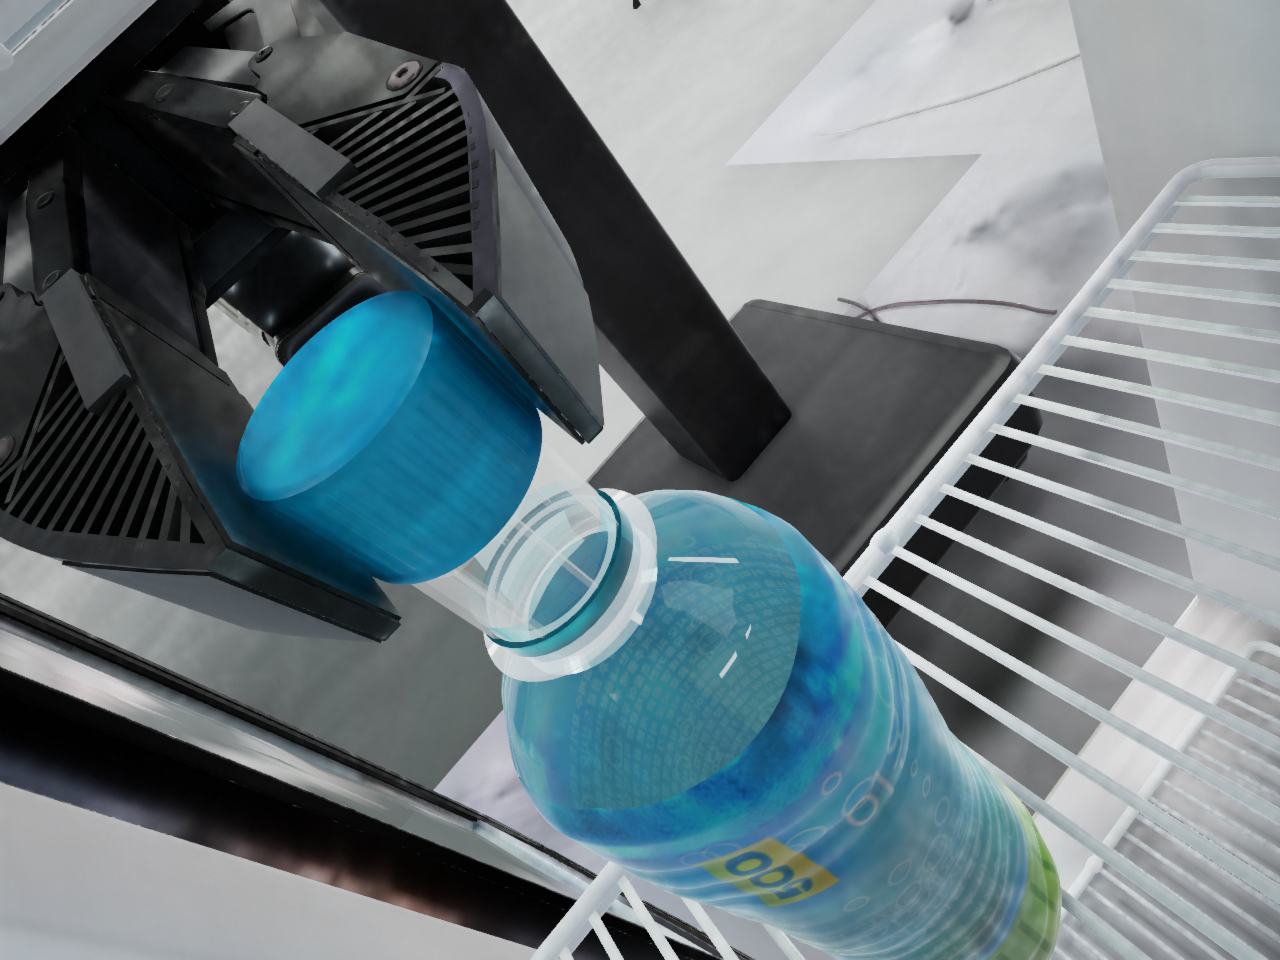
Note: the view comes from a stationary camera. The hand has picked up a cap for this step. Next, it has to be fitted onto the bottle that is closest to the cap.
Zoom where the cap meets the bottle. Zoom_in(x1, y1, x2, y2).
zoom_in(240, 270, 660, 690)
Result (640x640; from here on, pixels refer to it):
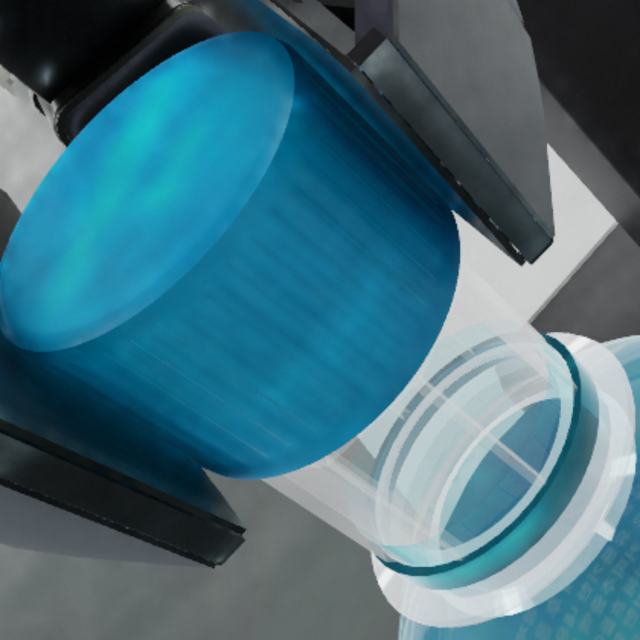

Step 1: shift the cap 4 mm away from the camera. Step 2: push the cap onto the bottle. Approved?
Not yet. That move goes the wrong way. Tilt the cap's tail end 10° away from the camera, pivoting on its leading end. Move the cap 4 mm toward the camera. Then slide it straight on.
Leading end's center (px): (313, 316)
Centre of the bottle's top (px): (347, 349)
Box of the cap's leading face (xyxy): [175, 173, 462, 480]
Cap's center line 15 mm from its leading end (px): (188, 216)
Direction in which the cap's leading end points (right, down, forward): [0.46, 0.52, 0.72]
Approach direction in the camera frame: [0.56, 0.58, 0.59]
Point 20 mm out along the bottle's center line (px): (164, 202)
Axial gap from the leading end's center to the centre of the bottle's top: 3 mm
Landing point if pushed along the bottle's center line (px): (336, 334)
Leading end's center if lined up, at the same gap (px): (324, 330)
